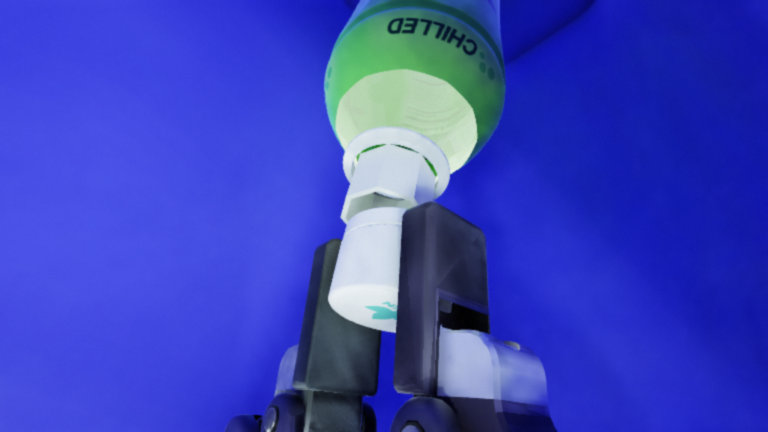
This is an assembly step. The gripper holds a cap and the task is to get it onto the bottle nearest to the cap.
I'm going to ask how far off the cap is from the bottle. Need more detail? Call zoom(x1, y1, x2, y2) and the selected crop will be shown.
zoom(290, 160, 510, 380)
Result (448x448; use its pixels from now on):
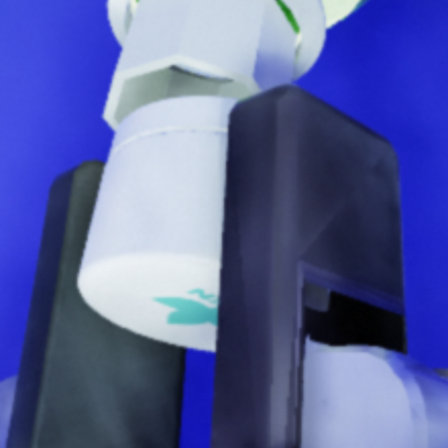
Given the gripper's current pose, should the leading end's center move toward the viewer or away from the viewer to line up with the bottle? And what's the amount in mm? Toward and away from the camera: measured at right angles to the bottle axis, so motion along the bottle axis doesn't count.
1 mm toward
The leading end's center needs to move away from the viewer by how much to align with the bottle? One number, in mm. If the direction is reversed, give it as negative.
-1
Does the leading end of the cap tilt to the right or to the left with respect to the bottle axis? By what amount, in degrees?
1° left
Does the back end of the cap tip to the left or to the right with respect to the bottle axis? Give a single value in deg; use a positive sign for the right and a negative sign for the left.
1
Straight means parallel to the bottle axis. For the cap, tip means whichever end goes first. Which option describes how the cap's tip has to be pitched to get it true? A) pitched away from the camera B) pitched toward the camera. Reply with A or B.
A
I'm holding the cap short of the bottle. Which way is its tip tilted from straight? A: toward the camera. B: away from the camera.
A
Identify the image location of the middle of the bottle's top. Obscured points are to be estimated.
(191, 121)
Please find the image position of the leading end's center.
(227, 160)
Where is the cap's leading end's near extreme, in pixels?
(244, 96)
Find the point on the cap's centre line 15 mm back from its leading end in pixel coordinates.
(209, 268)
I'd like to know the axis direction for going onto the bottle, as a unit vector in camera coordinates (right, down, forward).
[0.18, -0.75, 0.64]
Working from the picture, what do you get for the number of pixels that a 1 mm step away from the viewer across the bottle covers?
4.8
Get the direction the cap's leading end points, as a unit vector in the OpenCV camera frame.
[0.17, -0.82, 0.54]
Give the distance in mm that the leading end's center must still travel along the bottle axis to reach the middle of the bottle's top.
4 mm
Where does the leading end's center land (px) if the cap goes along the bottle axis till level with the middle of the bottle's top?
(231, 136)
